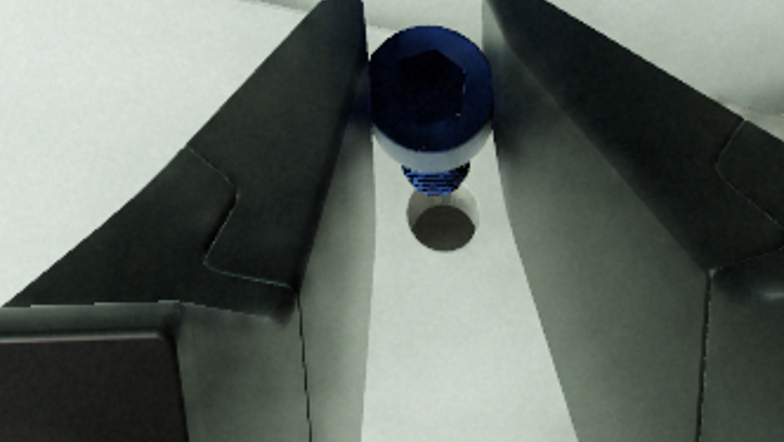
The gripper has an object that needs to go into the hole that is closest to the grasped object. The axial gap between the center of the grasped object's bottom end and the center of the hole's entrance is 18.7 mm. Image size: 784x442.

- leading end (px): [435, 160]
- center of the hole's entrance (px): [443, 214]
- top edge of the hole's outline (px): [440, 178]
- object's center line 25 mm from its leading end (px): [429, 95]
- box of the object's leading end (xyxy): [400, 125, 470, 195]
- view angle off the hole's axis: 13°
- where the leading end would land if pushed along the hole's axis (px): [438, 200]
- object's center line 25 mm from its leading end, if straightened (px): [429, 87]

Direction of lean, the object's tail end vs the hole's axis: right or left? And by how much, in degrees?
0°

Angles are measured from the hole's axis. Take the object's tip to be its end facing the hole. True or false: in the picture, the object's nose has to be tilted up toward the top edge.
False

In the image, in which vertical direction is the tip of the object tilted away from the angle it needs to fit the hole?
Up

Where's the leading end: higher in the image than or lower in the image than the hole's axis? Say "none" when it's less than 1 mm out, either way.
higher

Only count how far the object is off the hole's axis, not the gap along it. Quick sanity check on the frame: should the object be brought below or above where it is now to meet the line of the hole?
Below
